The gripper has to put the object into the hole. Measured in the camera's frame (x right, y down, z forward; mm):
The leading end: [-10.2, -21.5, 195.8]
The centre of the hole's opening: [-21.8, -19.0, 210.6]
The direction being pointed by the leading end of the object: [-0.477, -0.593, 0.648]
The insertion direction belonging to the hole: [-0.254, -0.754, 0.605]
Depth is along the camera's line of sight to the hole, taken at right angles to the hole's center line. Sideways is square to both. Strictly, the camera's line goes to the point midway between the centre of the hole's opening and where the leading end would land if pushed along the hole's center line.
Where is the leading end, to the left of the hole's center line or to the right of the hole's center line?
Right

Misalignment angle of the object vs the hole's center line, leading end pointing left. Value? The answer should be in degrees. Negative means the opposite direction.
15

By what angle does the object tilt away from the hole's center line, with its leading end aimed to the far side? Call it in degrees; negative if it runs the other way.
6

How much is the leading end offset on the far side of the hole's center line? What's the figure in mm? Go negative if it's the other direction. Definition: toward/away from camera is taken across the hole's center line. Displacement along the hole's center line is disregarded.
-12
